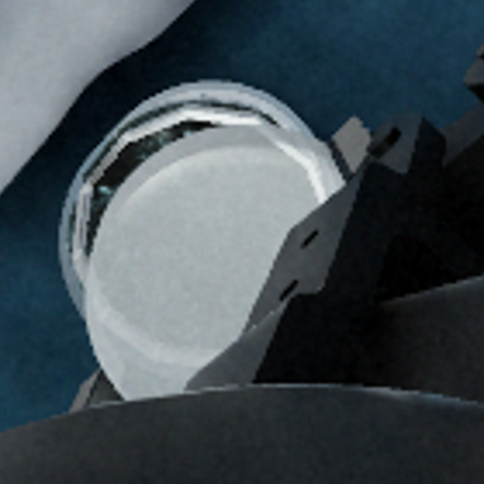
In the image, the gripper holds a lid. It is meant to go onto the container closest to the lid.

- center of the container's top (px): (204, 241)
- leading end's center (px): (246, 272)
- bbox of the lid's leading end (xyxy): [90, 123, 395, 412]
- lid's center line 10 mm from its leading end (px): (250, 295)
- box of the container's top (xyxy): [72, 111, 335, 368]
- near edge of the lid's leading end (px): (264, 124)
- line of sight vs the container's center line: 15.5°
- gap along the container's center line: 3.4 mm
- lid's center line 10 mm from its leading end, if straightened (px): (245, 290)
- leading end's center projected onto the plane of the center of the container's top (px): (246, 266)

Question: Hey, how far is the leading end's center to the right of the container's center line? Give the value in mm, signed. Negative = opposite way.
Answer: 7.9

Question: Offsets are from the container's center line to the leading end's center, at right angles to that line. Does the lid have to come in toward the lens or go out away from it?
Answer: in
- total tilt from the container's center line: 6.8°
